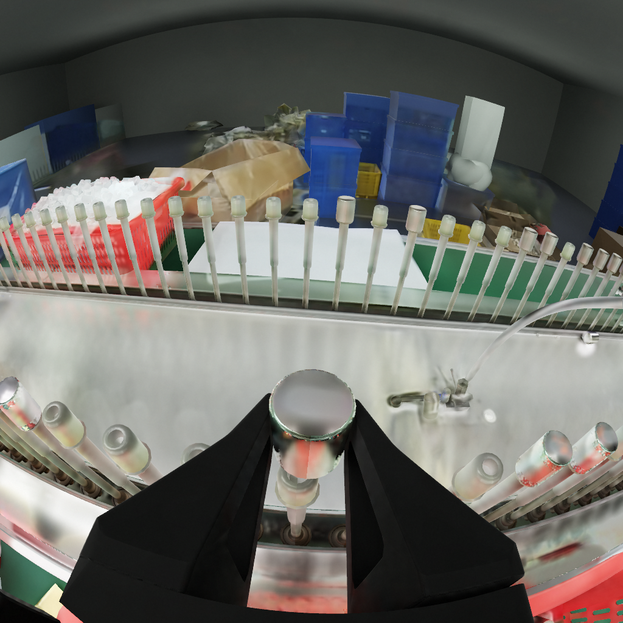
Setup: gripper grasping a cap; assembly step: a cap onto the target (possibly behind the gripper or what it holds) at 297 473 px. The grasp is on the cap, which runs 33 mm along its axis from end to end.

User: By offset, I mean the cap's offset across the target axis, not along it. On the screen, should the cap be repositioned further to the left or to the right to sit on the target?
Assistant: It should be repositioned further to the left.
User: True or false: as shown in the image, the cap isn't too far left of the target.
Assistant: True
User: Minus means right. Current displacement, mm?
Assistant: -3.5 mm
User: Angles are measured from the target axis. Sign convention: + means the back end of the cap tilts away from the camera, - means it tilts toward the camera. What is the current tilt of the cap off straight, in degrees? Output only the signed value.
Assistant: +1.7
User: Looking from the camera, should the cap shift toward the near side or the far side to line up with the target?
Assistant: Far side
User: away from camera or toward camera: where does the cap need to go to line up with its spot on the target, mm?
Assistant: away from camera, 1.7 mm
